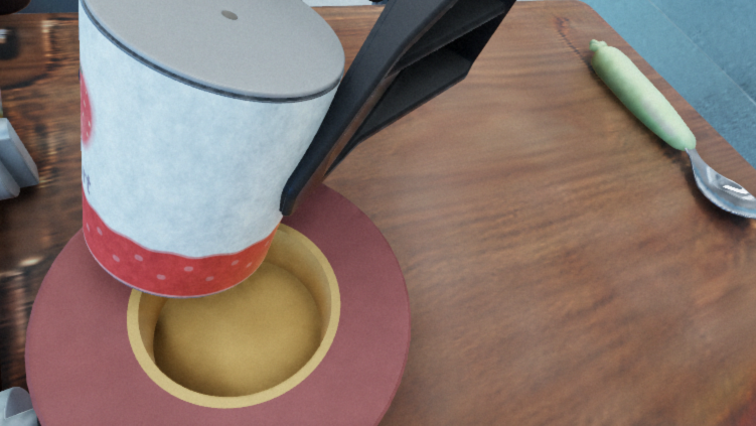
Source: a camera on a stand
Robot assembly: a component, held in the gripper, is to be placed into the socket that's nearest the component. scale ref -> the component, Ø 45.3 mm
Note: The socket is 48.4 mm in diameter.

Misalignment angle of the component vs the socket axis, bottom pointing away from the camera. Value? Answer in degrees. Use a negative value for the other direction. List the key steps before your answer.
If it were straight, the component would be seen about 33° from end-on
It's seen about 39° from end-on
Its top leans 39 - 33 = 6° further from the camera, so its bottom points nearer to the camera
So: -6
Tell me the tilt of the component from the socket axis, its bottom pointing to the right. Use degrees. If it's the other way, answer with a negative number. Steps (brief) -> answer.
Bottom at [184, 225]
50 mm back along its center line: [218, 67]
If it were straight, that would be at [154, 76]
The difference has a component of 65.1 px to the right
At about 5.76 px/mm, that's 65.1 / 5.76 = 11.3 mm
Its top leans asin(11.3 / 50) = 13° that way, so its bottom points to the left
So: -13
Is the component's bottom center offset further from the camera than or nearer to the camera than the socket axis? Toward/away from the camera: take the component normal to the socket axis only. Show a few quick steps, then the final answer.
Bottom at [184, 225], socket at [240, 300]
Gap along the axis ≈ 6.4 mm
Pushed straight in, it lands at [187, 238]
Its miss has a component of 69.5 px further from the camera
Scale that way ≈ 3.28 px/mm
Offset = 69.5 / 3.28 = 21.2 mm
So: Further
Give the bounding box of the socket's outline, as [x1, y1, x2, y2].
[138, 223, 331, 397]
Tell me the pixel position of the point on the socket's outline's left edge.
[138, 319]
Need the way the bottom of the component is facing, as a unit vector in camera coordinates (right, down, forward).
[-0.41, 0.64, 0.64]
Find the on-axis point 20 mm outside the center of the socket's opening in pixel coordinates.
[239, 264]
